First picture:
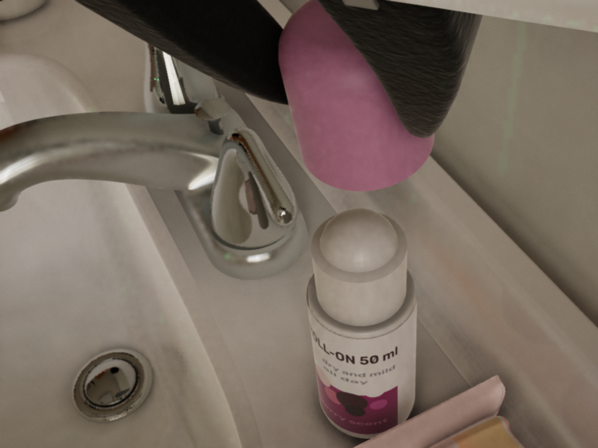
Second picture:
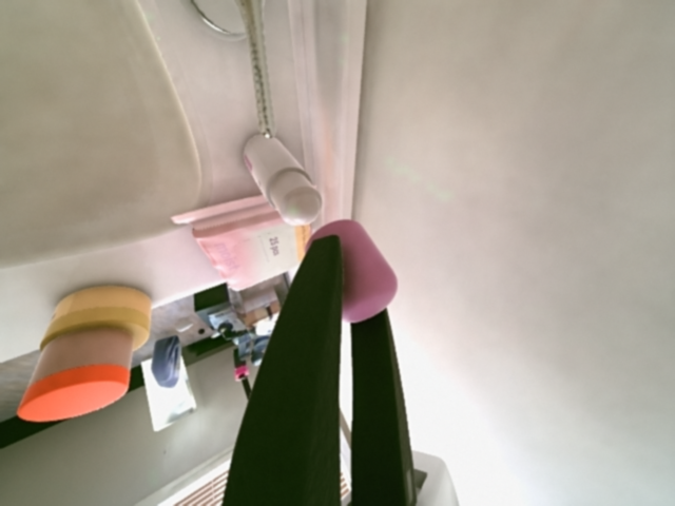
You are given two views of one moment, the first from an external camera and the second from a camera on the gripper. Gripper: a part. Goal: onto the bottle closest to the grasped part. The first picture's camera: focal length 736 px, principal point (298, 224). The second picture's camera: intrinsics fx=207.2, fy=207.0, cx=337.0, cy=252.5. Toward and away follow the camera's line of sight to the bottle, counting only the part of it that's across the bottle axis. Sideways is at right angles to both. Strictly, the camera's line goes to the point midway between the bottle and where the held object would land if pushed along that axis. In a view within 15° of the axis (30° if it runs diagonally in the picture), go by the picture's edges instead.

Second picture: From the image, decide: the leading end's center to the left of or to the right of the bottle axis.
Right

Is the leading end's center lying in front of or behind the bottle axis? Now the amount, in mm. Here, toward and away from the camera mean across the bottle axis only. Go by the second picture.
Behind, 2.2 mm

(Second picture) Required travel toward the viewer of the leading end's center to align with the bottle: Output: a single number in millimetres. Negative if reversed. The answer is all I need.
2.2

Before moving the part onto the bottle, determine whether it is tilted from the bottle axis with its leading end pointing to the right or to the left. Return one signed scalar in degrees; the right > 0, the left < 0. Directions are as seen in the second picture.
7

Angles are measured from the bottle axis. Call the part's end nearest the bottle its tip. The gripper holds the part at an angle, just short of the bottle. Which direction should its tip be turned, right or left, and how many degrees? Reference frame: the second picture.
Left, 7 degrees

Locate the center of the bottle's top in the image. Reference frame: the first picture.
(357, 220)

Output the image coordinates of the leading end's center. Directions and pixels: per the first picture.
(366, 140)

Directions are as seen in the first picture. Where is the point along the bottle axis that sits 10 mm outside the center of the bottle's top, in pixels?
(356, 197)

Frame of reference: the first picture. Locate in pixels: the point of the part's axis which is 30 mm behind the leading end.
(353, 55)

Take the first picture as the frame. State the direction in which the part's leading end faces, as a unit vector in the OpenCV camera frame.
[0.18, 0.60, 0.78]

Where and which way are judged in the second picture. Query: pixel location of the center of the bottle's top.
(308, 216)

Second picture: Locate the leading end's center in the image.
(336, 245)

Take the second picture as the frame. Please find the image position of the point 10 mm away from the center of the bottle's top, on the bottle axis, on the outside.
(314, 225)

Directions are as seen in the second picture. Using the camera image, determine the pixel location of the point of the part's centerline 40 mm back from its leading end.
(368, 306)

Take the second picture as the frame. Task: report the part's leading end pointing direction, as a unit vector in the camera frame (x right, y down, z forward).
[-0.37, -0.70, 0.61]

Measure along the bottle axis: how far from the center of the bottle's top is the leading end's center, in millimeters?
31.5 mm

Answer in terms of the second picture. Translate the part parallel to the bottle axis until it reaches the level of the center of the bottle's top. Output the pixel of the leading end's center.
(313, 215)

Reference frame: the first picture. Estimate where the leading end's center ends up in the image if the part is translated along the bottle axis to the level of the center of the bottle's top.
(369, 217)

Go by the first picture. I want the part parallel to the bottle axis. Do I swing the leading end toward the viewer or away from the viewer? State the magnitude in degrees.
Toward, 5 degrees

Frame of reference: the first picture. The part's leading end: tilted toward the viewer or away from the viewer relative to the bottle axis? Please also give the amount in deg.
Away, 5 degrees
